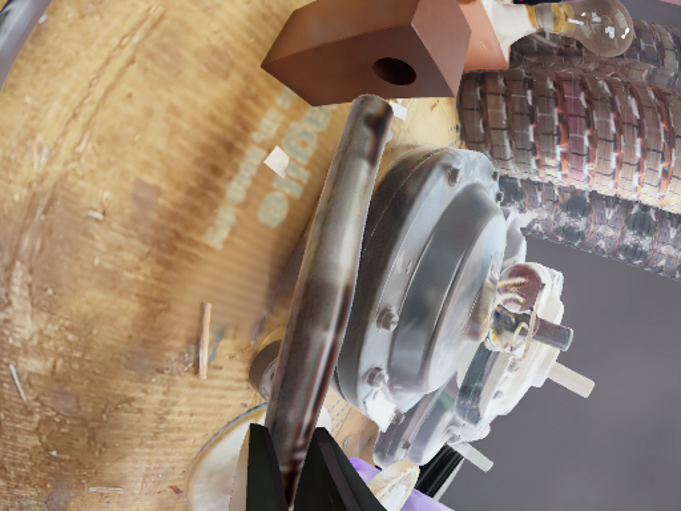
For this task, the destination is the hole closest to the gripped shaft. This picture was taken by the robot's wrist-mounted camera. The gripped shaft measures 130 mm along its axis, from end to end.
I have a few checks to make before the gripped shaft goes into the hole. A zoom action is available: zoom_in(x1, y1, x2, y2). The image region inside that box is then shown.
zoom_in(220, 0, 540, 320)
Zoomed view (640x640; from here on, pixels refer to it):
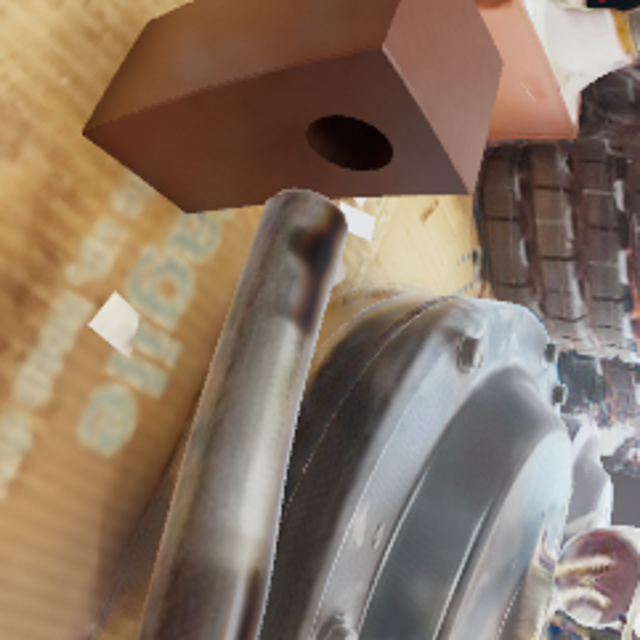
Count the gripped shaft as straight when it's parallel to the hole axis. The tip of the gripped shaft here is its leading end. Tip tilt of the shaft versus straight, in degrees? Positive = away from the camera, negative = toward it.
+10°
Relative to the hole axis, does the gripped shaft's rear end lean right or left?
Right
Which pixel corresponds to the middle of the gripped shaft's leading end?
[307, 209]
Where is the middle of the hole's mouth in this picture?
[349, 144]
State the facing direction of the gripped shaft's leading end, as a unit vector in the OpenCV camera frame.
[0.24, -0.96, 0.18]
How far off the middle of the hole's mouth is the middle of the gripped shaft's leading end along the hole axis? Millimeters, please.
15.8 mm
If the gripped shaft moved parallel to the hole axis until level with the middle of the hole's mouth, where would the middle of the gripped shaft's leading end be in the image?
[335, 137]
